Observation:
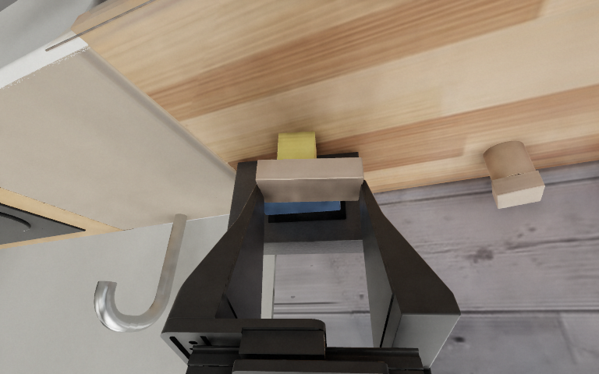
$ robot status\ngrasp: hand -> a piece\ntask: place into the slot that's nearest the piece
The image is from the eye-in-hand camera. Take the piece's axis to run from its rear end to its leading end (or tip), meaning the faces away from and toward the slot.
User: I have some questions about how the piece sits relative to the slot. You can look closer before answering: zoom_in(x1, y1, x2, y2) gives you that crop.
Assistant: zoom_in(250, 130, 430, 310)
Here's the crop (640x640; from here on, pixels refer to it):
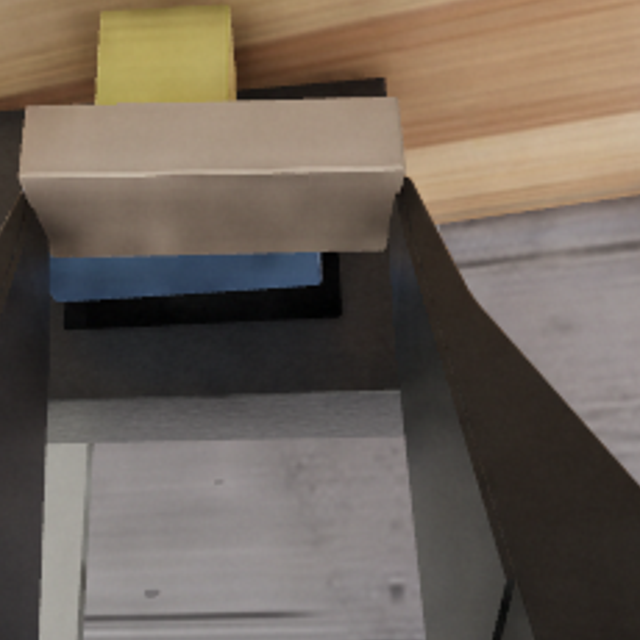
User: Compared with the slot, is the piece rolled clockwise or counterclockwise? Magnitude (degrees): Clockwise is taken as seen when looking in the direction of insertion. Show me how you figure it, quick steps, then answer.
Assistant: Across its leading end, its midline runs from (52, 225) to (382, 218)
Matched to the slot, that would run from (53, 222) to (383, 221)
So it's rolled about 1° counterclockwise
So: Counterclockwise, 1°
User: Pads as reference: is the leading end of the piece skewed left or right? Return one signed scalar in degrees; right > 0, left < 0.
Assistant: -2
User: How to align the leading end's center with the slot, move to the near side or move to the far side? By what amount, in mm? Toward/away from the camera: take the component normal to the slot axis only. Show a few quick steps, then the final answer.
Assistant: Leading end at (215, 221), slot at (199, 291)
Gap along the axis ≈ 38.1 mm
Pushed straight in, it lands at (245, 300)
Its miss has a component of 26.2 px to the near side
Scale that way ≈ 4.26 px/mm
Offset = 26.2 / 4.26 = 6.2 mm
So: Far side, 6.2 mm
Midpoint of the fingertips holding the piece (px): (220, 210)
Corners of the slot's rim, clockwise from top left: (67, 267), (338, 251), (342, 318), (62, 330)
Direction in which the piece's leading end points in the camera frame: [0.07, 0.49, 0.87]
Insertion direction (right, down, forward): [0.20, 0.46, 0.87]
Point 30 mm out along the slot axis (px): (170, 231)
